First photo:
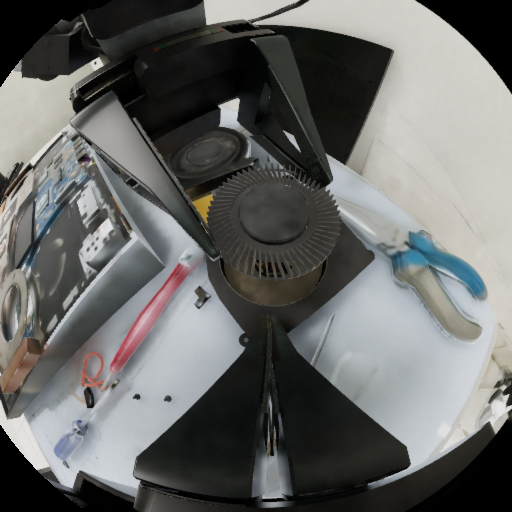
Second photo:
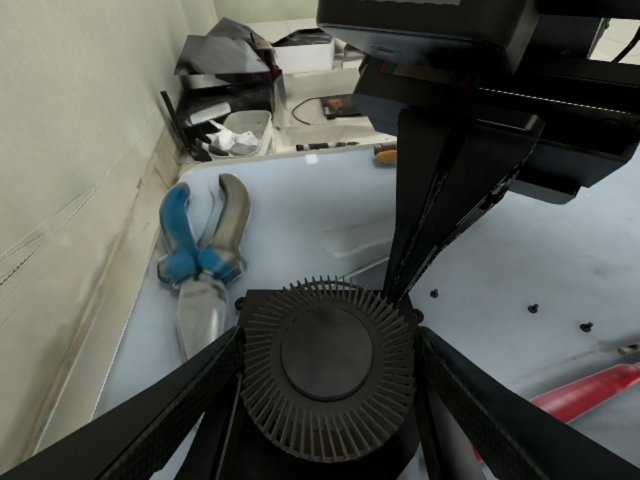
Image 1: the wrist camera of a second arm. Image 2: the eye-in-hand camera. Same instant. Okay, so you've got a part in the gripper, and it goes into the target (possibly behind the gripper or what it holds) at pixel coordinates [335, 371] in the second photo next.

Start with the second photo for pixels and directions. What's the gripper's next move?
Shift the part 3 mm right and 3 mm farther from the camera. Then guide it straight in.
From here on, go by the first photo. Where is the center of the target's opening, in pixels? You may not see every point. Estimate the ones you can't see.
(273,251)
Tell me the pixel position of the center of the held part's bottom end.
(274,216)
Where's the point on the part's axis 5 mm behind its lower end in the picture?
(274,209)
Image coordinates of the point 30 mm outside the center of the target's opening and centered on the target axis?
(274,221)
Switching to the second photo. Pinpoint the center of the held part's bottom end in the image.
(326,353)
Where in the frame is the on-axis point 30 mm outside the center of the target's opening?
(333,343)
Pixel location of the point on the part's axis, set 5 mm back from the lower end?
(326,347)
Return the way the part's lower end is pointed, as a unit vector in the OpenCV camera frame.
[0.04, 0.69, 0.73]
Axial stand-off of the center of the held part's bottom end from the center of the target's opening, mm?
28 mm
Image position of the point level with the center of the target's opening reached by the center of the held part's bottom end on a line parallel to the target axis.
(329,379)
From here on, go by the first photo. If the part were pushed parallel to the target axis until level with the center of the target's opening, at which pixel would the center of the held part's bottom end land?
(273,245)
